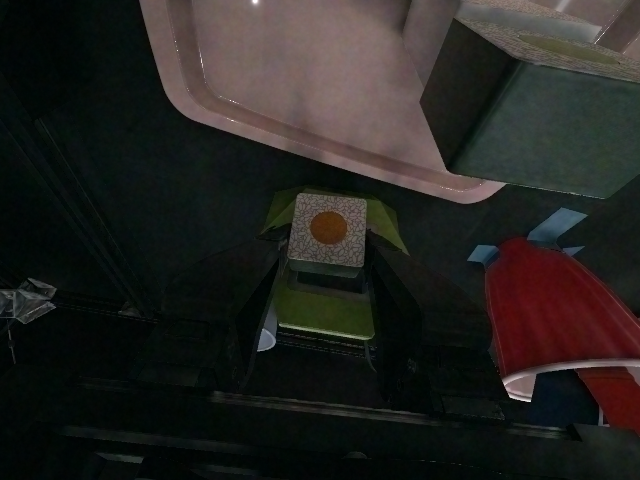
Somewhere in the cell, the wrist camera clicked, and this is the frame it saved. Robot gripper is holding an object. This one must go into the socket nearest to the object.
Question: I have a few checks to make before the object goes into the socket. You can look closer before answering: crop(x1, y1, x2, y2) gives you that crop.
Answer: crop(250, 160, 410, 320)
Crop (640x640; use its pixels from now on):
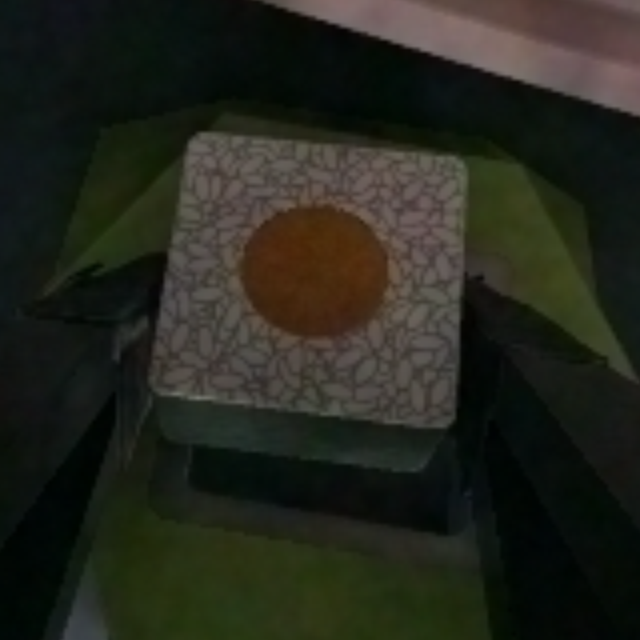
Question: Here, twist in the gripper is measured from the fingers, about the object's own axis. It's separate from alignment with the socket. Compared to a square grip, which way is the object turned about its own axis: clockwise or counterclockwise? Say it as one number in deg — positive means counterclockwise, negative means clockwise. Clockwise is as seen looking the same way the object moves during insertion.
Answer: -1
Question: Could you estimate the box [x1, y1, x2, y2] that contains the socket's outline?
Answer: [181, 234, 485, 538]
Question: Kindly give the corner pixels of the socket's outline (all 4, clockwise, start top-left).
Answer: (229, 234), (485, 278), (465, 538), (181, 491)
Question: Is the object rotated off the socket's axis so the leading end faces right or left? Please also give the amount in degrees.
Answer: 3° right
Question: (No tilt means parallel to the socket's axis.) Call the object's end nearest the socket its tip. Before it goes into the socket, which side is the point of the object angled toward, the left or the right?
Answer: It's angled toward the right.
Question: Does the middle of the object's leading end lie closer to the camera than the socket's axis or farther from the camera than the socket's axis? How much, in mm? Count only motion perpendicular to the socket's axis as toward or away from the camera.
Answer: 1.6 mm farther
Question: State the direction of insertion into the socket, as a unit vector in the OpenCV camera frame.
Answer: [-0.09, 0.38, 0.92]
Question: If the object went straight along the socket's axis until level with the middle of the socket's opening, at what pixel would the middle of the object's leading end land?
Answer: (299, 352)
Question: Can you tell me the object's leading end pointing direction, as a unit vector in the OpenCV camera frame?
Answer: [-0.03, 0.38, 0.92]
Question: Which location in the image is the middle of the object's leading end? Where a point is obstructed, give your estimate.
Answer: (306, 331)
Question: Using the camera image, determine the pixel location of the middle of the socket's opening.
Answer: (341, 378)
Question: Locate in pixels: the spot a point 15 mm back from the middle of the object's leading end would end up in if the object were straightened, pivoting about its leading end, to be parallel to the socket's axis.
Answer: (319, 288)
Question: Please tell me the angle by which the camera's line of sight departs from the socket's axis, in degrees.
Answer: 21
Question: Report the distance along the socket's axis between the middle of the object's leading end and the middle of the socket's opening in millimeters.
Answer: 8.4 mm
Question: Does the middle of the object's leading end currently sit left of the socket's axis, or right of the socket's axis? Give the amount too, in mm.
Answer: 7.3 mm left
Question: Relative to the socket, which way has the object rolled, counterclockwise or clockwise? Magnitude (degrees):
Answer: 2° counterclockwise
